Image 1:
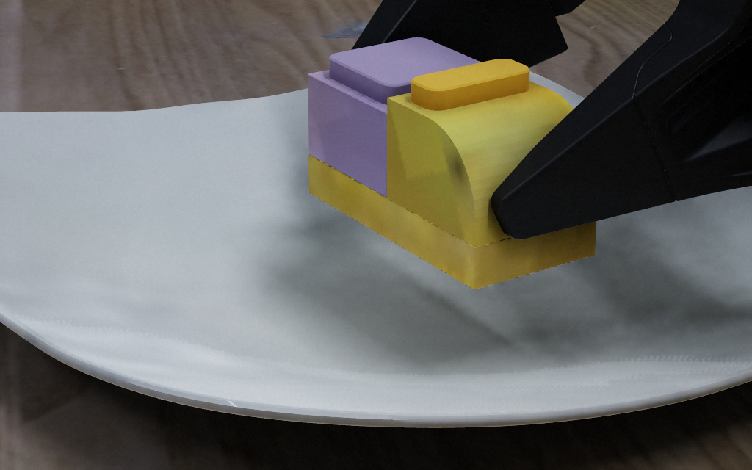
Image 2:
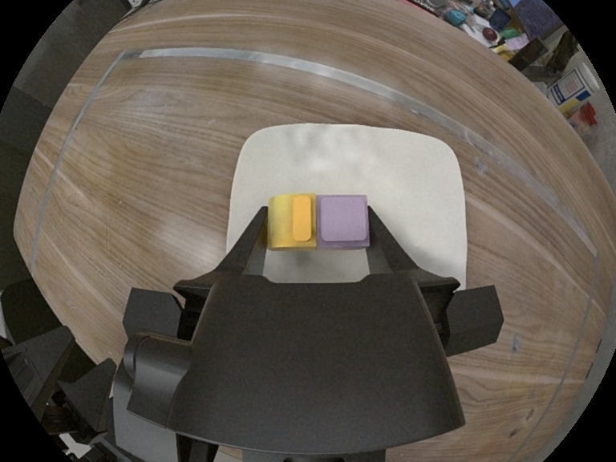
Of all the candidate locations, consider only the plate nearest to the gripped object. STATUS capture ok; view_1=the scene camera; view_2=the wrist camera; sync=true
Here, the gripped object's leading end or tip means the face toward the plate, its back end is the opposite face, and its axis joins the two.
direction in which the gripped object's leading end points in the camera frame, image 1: [0.00, 0.92, 0.39]
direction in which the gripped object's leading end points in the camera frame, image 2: [0.03, 0.16, 0.99]
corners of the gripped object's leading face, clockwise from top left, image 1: [309, 193], [422, 165], [594, 255], [473, 290]
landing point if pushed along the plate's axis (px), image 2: [315, 230]
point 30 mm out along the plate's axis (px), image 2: [367, 244]
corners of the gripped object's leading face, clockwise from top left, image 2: [272, 208], [358, 207], [360, 249], [271, 251]
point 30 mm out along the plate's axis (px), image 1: [409, 106]

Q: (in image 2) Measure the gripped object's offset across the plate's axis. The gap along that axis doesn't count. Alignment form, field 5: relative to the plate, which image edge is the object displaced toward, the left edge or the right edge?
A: Left edge

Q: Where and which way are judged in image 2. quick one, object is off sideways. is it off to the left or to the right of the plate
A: to the left
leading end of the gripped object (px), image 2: [315, 228]

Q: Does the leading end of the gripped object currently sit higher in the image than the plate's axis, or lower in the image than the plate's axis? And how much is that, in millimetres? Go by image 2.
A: 11.9 mm higher

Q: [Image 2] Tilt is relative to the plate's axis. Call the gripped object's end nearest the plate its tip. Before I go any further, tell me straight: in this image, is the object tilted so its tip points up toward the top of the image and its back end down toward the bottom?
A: No

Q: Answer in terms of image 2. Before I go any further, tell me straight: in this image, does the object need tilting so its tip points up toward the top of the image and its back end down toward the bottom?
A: Yes

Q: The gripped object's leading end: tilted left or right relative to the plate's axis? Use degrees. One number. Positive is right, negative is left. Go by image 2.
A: 1

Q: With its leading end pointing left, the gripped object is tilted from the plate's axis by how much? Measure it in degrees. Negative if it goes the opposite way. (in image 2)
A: -1
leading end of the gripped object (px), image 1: [446, 223]
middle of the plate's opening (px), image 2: [358, 245]
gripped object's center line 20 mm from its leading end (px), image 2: [316, 223]
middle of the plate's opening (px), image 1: [402, 226]
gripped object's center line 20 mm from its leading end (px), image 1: [447, 138]
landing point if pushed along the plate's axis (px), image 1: [442, 281]
